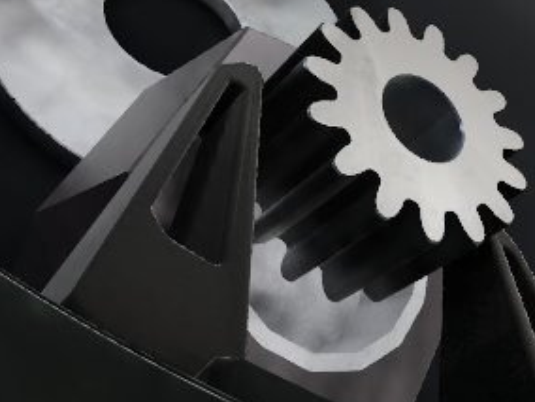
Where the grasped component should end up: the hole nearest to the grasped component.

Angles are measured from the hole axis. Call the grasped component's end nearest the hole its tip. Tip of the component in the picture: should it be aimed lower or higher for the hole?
higher
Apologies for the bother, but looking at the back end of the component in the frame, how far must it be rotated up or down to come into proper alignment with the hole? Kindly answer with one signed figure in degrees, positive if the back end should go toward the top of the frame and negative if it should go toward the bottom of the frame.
-12°
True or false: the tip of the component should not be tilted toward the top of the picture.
False
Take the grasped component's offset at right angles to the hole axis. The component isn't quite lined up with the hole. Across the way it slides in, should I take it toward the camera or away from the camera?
away
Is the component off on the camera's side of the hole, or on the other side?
the camera's side
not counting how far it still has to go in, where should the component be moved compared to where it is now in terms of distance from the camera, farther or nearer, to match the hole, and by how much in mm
farther, 2 mm
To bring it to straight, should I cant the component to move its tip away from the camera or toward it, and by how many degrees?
Tip toward the camera, 3°
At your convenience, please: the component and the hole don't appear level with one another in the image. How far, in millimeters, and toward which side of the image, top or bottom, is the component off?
Toward the top, 6 mm
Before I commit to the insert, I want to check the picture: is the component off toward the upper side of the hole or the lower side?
It's off toward the upper side in the picture.
